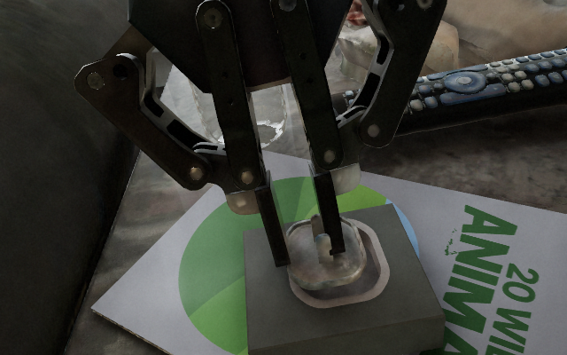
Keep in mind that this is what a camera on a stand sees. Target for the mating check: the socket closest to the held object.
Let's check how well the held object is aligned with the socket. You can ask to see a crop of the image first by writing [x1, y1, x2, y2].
[240, 140, 450, 350]
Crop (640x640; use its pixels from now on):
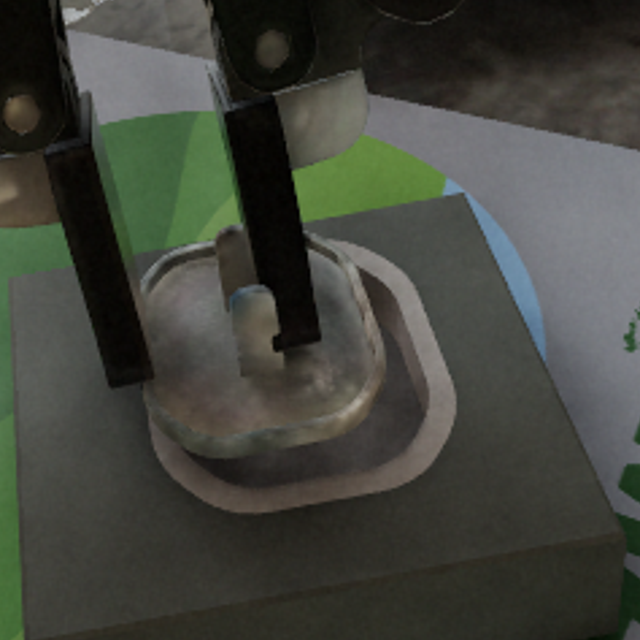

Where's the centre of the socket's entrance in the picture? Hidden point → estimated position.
(289, 363)

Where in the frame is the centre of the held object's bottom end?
(255, 343)

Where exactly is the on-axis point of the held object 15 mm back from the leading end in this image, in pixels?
(243, 268)

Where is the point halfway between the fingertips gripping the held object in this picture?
(208, 334)

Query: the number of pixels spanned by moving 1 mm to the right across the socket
6.8

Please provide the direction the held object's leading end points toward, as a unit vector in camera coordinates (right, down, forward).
[0.16, 0.79, 0.59]

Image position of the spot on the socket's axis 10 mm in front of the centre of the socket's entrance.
(283, 315)

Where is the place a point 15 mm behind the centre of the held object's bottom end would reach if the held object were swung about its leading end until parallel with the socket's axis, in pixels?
(244, 268)

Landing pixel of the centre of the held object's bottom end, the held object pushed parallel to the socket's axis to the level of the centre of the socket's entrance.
(260, 376)

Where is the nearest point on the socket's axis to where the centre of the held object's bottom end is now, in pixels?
(285, 330)

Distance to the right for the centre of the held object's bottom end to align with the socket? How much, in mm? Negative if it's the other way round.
4

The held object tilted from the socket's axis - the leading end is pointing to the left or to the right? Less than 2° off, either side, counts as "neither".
neither

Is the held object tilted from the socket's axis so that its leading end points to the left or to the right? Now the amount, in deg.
Right, 1°

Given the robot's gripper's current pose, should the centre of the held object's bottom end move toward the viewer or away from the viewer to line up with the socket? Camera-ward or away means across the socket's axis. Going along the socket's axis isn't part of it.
Away

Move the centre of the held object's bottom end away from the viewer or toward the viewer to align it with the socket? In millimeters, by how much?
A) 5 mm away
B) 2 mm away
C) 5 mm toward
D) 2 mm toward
B

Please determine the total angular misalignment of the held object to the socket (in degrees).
1°
